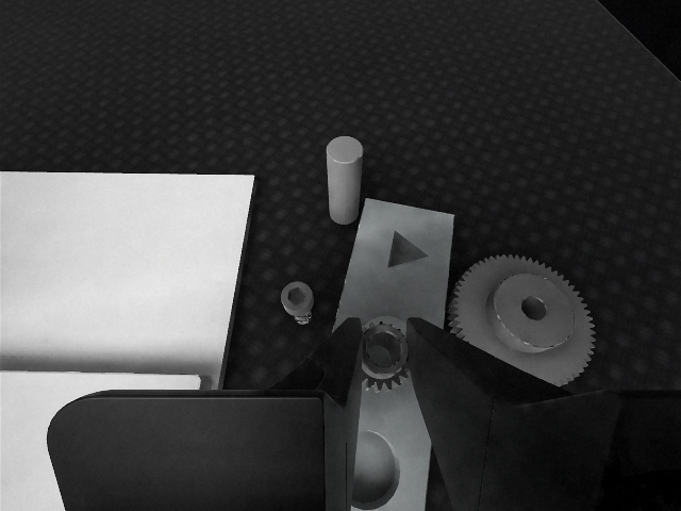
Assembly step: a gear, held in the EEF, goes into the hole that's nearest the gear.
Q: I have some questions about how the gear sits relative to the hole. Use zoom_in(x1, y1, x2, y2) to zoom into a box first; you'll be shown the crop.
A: zoom_in(250, 270, 460, 480)
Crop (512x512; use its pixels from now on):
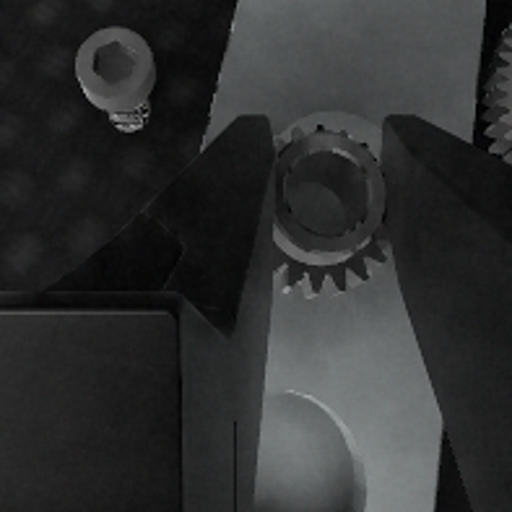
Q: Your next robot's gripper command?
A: Shift the gear 6.0 mm to the right and 8.5 mm toward the top of the picture. Then guide it straight in.
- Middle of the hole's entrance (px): (336, 180)
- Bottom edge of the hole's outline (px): (340, 254)
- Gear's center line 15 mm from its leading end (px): (322, 199)
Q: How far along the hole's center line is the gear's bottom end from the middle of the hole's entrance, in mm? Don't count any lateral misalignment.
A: Can't tell exactly when looking along the axis: roughly 1 to 17 mm. A look from the side would help.
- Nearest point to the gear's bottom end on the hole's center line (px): (346, 160)
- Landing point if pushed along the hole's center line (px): (302, 232)
